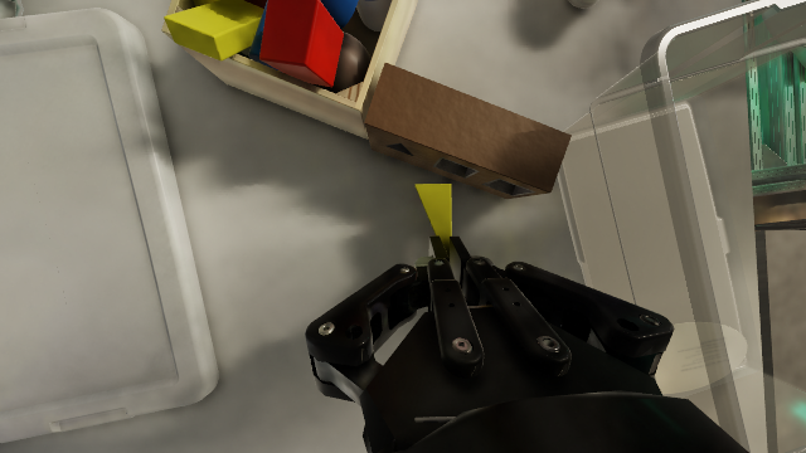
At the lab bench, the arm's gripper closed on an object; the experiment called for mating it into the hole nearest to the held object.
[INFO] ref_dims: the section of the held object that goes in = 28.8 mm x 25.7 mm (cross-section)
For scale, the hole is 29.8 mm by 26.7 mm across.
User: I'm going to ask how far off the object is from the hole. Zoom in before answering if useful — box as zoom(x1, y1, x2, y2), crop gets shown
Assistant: zoom(350, 120, 520, 290)
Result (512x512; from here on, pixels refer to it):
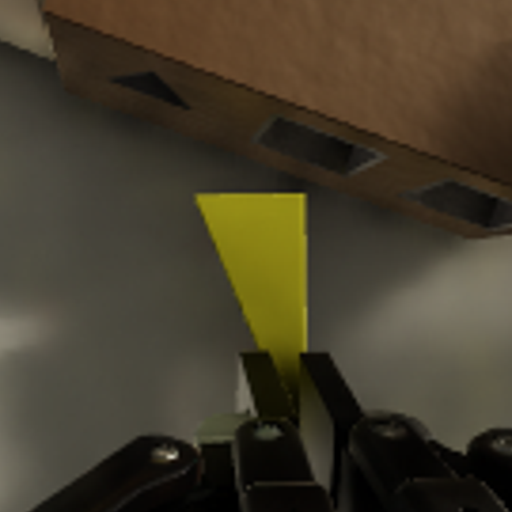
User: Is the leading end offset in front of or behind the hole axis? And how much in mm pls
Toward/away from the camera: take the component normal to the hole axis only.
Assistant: Unclear from this view: somewhere between 19.0 mm in front and 4.0 mm in front. A closer look or another angle would help.
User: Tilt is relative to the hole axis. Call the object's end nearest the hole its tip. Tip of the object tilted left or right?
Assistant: Left
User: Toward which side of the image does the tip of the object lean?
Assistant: Left
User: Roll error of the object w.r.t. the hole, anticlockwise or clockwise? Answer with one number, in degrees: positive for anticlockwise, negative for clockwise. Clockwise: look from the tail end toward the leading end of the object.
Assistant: 12
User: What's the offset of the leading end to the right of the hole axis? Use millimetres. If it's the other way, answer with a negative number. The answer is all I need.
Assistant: -10.6
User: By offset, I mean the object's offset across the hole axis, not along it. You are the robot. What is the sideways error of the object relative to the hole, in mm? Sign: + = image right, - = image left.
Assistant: -10.6 mm
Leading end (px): (250, 203)
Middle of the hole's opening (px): (313, 148)
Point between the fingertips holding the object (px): (280, 390)
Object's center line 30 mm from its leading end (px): (249, 323)
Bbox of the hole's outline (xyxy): [255, 116, 381, 174]
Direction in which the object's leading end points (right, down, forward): [0.00, -1.00, 0.00]
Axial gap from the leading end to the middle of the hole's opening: 20.7 mm
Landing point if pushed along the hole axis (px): (277, 124)
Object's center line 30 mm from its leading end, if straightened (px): (210, 317)
